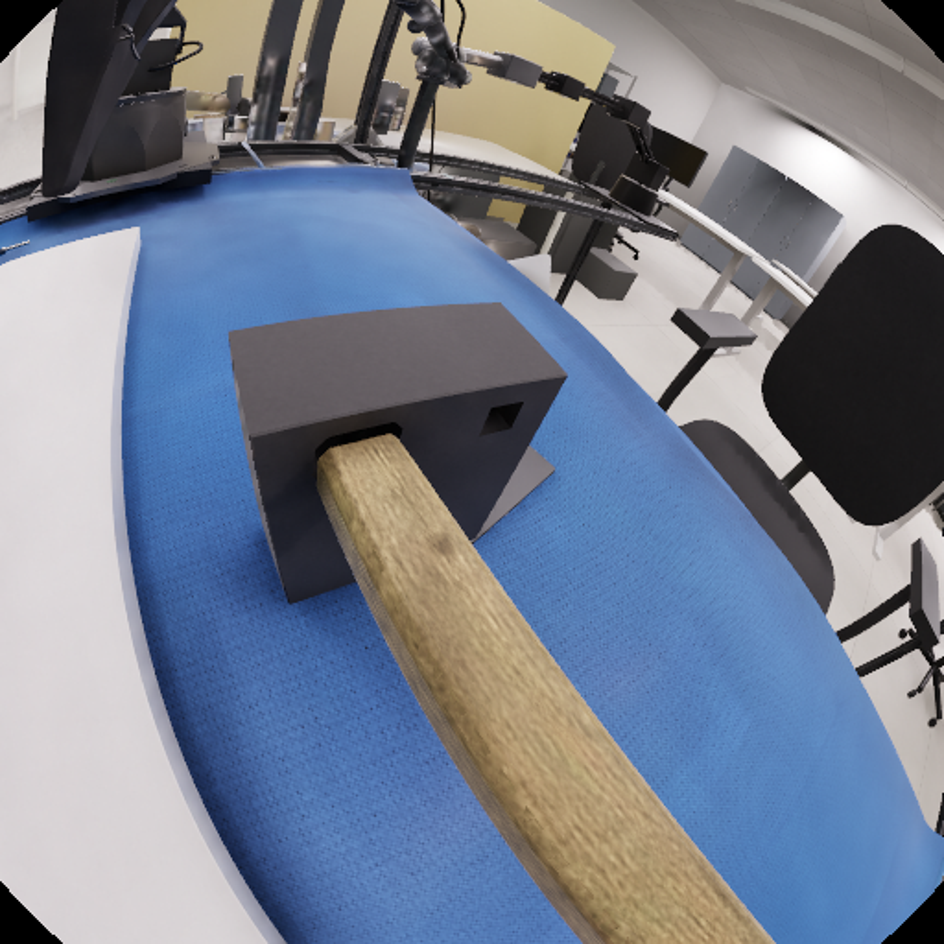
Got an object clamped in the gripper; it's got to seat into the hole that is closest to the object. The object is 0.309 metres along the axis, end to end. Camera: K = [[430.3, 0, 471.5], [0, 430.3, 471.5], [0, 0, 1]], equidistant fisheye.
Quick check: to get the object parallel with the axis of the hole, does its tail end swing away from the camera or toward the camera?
away
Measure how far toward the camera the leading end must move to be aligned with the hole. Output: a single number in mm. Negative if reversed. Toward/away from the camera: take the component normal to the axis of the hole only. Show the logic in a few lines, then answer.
Leading end at [356, 461], hole at [357, 452]
Gap along the axis ≈ 1.8 mm
Pushed straight in, it lands at [353, 454]
Its miss has a component of 0.4 px toward the camera
Scale that way ≈ 2.97 px/mm
Offset = 0.4 / 2.97 = 0.1 mm
Answer: -0.1
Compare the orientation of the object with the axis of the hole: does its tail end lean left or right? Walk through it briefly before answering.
Leading end at [356, 461]
50 mm back along its center line: [497, 698]
If it were straight, that would be at [484, 707]
The difference has a component of 15.2 px right
At about 6.82 px/mm, that's 15.2 / 6.82 = 2.2 mm
Its tail end leans asin(2.2 / 50) = 3° that way, so its leading end points left
Answer: right
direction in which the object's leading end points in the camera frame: [-0.51, -0.67, 0.54]
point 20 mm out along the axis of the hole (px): [398, 538]
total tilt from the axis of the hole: 8°
